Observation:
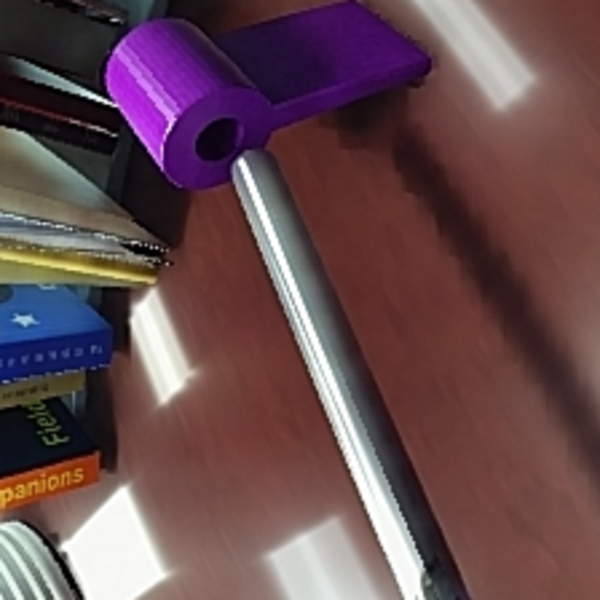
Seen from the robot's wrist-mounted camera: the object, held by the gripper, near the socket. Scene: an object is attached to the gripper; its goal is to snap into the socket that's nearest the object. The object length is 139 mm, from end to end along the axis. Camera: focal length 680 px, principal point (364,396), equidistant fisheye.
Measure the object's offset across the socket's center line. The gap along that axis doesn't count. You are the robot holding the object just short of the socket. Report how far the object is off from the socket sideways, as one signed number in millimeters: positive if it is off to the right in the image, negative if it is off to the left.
+2.4 mm
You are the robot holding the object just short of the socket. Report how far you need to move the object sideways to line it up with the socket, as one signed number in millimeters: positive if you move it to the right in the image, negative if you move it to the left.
-2.4 mm
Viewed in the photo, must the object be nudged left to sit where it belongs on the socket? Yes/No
Yes
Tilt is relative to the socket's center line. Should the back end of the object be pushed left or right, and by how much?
Right, 13°
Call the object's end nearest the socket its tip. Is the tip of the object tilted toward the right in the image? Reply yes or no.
yes
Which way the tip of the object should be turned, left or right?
It should be turned to the left.
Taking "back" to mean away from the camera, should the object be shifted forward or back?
forward
